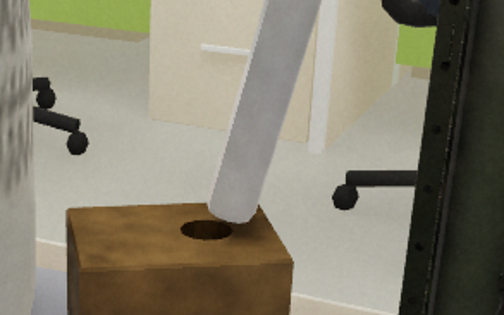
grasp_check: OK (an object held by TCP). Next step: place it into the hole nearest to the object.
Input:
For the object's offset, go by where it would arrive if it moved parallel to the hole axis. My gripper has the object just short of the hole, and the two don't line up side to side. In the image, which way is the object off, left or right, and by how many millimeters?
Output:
Right, 3 mm
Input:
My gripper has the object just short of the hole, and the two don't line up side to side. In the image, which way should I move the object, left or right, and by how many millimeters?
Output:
Left, 3 mm
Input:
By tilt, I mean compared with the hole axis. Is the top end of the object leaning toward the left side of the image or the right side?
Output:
Right side
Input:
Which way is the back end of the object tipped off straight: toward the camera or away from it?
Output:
The back end is tipped toward the camera.
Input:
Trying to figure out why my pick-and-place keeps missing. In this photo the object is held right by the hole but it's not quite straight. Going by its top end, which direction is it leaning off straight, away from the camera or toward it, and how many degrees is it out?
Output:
Toward the camera, 3°
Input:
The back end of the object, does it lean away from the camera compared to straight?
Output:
No
